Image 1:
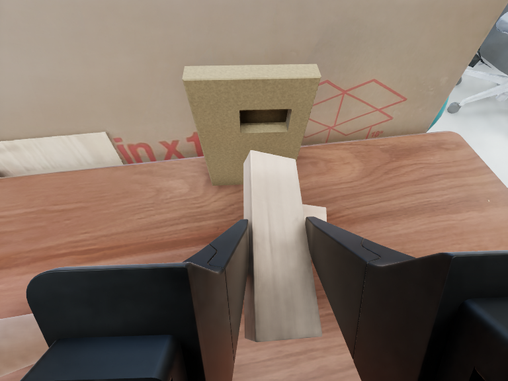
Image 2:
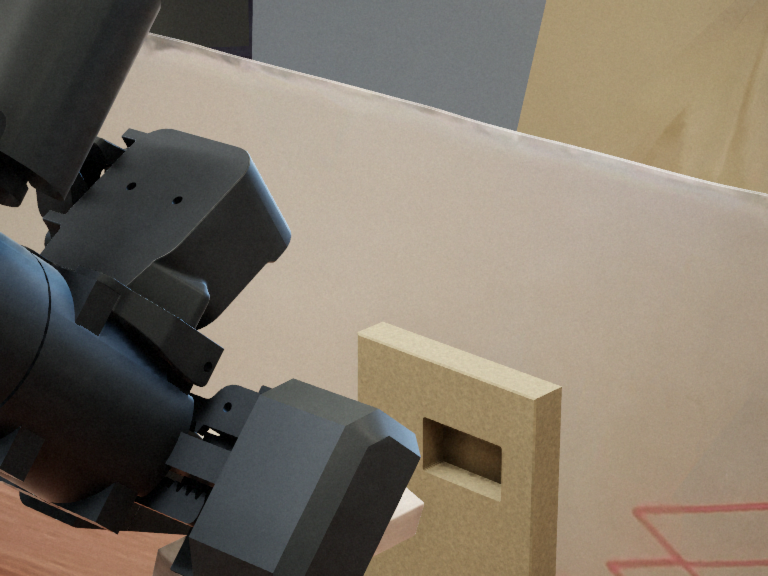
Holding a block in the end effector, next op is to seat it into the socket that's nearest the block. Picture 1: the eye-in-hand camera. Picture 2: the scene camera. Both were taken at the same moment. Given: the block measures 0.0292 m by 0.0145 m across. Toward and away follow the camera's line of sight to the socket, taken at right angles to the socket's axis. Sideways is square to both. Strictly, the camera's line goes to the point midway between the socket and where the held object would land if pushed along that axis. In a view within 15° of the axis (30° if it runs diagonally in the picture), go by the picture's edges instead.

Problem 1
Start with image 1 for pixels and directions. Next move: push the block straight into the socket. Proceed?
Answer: Not yet. Roll the block 19° counterclockwise, as seen from its back end. Then push it straight in.
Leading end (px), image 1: x=269, y=161
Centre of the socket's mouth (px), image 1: x=264, y=121
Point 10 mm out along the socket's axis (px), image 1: x=266, y=132
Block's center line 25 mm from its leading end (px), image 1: x=272, y=197
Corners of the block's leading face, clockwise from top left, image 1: x=250, y=149, x=296, y=158, x=285, y=171, x=243, y=163
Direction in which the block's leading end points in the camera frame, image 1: [-0.03, -0.87, 0.49]
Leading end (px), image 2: x=390, y=492
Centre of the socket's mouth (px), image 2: x=461, y=459
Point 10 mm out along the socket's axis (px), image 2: x=441, y=468
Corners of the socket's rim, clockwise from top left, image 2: x=422, y=416, x=502, y=447, x=500, y=502, x=422, y=470
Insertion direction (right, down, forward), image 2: [0.68, -0.27, 0.68]
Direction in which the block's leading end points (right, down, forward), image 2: [0.70, -0.29, 0.65]
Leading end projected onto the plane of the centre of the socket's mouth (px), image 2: x=461, y=458
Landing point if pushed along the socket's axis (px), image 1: x=264, y=121

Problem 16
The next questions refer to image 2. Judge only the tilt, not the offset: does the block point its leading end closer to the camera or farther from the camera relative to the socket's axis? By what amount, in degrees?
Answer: 2° closer

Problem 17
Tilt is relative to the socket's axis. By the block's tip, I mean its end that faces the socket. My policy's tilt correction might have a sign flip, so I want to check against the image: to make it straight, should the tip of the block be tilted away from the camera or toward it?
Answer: The tip should be tilted away from the camera.
